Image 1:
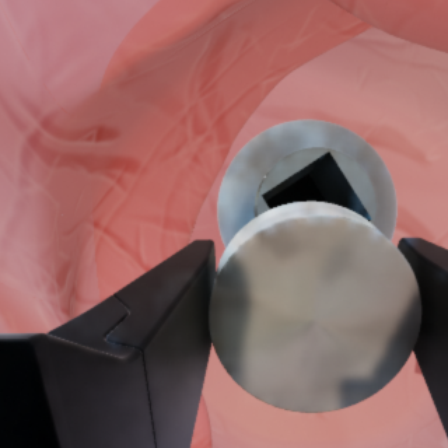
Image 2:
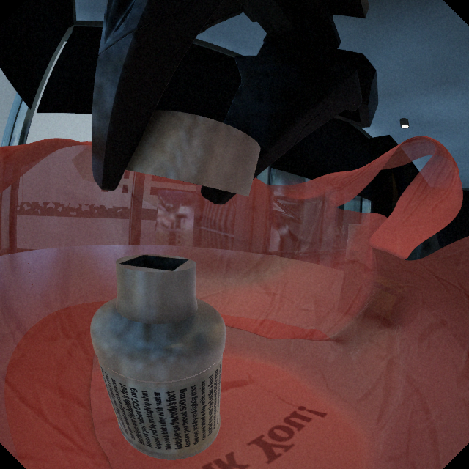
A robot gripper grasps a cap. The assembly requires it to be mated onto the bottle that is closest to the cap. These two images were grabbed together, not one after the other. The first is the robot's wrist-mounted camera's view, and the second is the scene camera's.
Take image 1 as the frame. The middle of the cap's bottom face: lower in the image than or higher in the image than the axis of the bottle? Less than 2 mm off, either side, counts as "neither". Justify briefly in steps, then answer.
Leading end at (307, 294), bottle at (316, 207)
Gap along the axis ≈ 27.9 mm
Pushed straight on, it lands at (297, 280)
Its miss has a component of 73.5 px toward the bottom of the picture
Scale that way ≈ 3.8 px/mm
Offset = 73.5 / 3.8 = 19.3 mm
=> Lower
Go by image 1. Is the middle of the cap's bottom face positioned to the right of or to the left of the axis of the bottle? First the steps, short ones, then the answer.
Leading end at (307, 294), bottle at (316, 207)
Gap along the axis ≈ 27.9 mm
Pushed straight on, it lands at (297, 280)
Its miss has a component of 18.6 px to the left
Scale that way ≈ 3.8 px/mm
Offset = 18.6 / 3.8 = 4.9 mm
=> Left
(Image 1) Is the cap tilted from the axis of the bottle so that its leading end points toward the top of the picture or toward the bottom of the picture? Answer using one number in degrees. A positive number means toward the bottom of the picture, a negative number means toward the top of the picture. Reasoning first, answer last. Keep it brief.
Leading end at (307, 294)
10 mm back along its center line: (312, 311)
If it were straight, that would be at (312, 300)
The difference has a component of 10.9 px toward the bottom of the picture
At about 5.16 px/mm, that's 10.9 / 5.16 = 2.1 mm
Its tail end leans asin(2.1 / 10) = 12° that way, so its leading end points toward the top of the picture
=> -12
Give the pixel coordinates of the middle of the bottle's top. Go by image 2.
(155, 261)
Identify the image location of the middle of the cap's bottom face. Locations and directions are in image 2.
(182, 181)
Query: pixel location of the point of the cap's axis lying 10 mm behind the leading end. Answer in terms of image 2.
(190, 148)
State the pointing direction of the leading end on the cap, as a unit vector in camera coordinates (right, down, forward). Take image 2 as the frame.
[-0.24, 0.95, 0.18]
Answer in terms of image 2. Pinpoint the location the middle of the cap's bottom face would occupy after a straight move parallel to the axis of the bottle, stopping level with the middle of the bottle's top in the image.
(178, 275)
